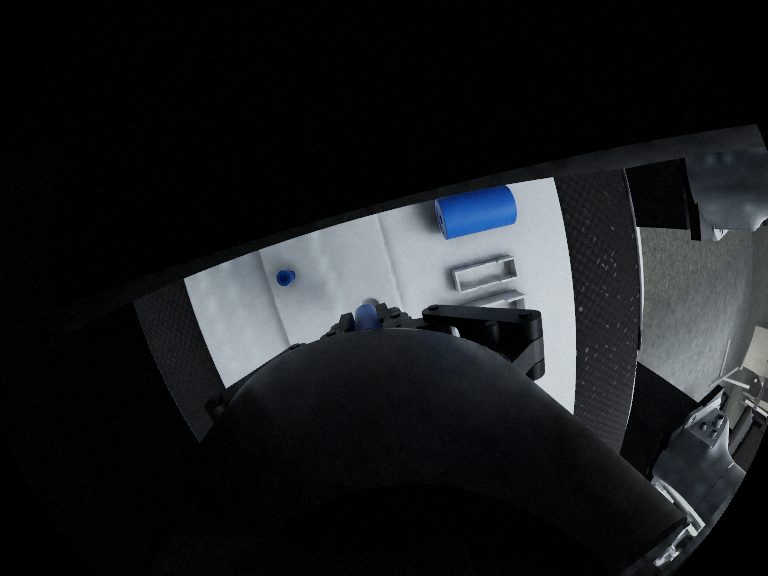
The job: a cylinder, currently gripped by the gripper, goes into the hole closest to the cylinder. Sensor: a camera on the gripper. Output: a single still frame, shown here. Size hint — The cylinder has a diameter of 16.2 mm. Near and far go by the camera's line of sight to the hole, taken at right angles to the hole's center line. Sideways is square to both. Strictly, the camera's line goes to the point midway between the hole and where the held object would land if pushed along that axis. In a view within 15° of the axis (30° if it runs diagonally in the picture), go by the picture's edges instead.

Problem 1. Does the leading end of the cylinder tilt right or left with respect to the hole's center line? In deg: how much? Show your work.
Leading end at (366, 315)
20 mm back along its center line: (367, 324)
If it were straight, that would be at (362, 324)
The difference has a component of 4.8 px right
At about 1.58 px/mm, that's 4.8 / 1.58 = 3.0 mm
Its back end leans asin(3.0 / 20) = 9° that way, so its leading end points left
Final answer: left, 9°

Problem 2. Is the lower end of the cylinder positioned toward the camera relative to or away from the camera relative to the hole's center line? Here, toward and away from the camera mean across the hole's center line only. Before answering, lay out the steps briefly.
Leading end at (366, 315), hole at (370, 307)
Gap along the axis ≈ 33.4 mm
Pushed straight in, it lands at (370, 303)
Its miss has a component of 4.5 px toward the camera
Scale that way ≈ 1.17 px/mm
Offset = 4.5 / 1.17 = 3.8 mm
Final answer: toward

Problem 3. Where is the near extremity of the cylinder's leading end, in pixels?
(370, 304)

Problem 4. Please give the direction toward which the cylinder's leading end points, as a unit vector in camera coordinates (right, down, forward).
[-0.11, -0.21, 0.97]
